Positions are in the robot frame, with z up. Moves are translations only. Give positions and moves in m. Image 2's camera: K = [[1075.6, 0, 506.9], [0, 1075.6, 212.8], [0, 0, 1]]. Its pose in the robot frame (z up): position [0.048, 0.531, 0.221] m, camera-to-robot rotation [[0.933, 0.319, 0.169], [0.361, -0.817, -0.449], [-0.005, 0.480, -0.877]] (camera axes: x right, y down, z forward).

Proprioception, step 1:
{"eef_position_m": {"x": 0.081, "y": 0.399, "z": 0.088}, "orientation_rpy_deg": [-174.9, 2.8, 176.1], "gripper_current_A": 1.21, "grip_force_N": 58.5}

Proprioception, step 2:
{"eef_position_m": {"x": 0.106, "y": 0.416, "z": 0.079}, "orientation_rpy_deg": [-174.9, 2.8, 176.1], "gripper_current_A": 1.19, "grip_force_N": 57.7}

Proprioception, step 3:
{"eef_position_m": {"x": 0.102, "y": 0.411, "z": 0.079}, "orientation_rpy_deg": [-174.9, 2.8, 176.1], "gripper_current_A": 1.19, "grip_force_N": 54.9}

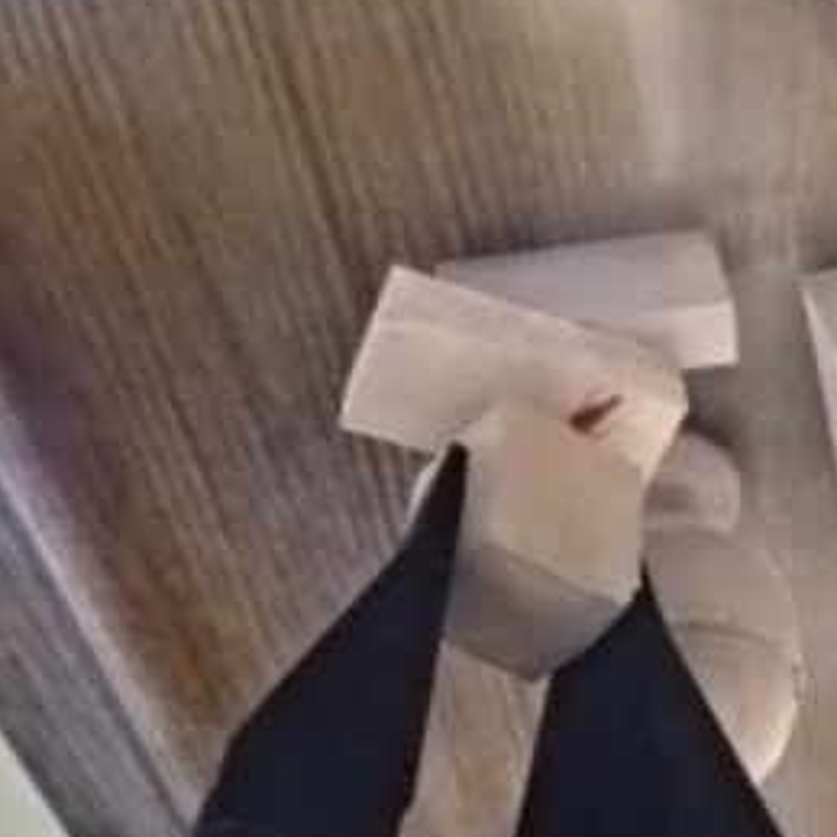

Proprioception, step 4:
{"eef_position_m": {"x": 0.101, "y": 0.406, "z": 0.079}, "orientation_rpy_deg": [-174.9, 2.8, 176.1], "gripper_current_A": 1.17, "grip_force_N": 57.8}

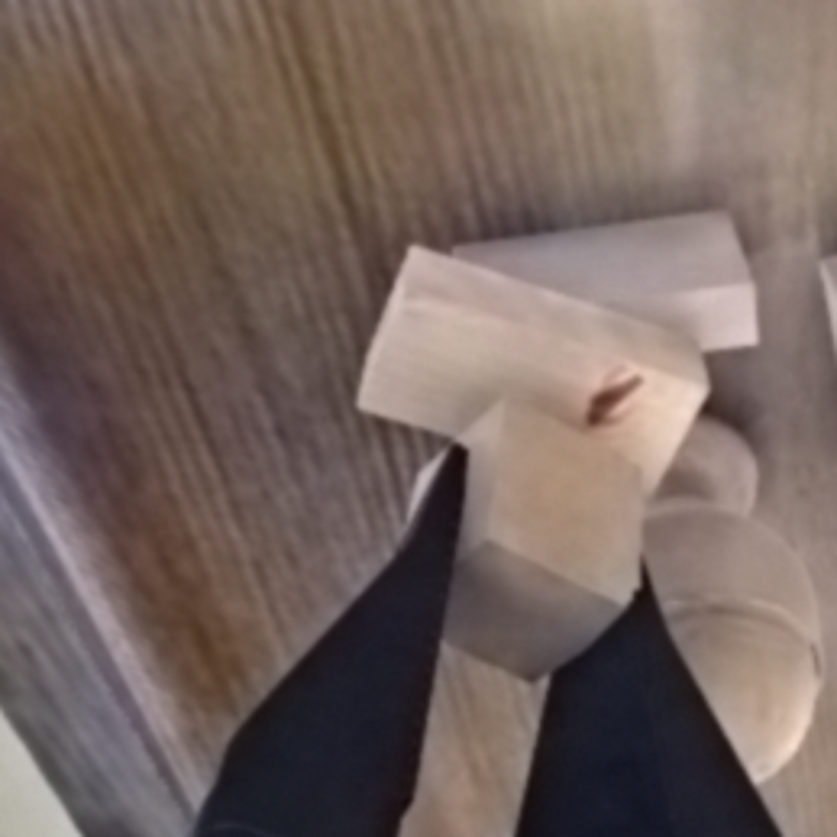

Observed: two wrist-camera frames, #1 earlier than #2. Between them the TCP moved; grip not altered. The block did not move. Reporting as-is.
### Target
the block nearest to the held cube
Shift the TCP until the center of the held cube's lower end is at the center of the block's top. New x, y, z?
{"x": 0.099, "y": 0.415, "z": 0.070}

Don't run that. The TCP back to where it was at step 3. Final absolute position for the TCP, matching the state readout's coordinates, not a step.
{"x": 0.102, "y": 0.411, "z": 0.079}
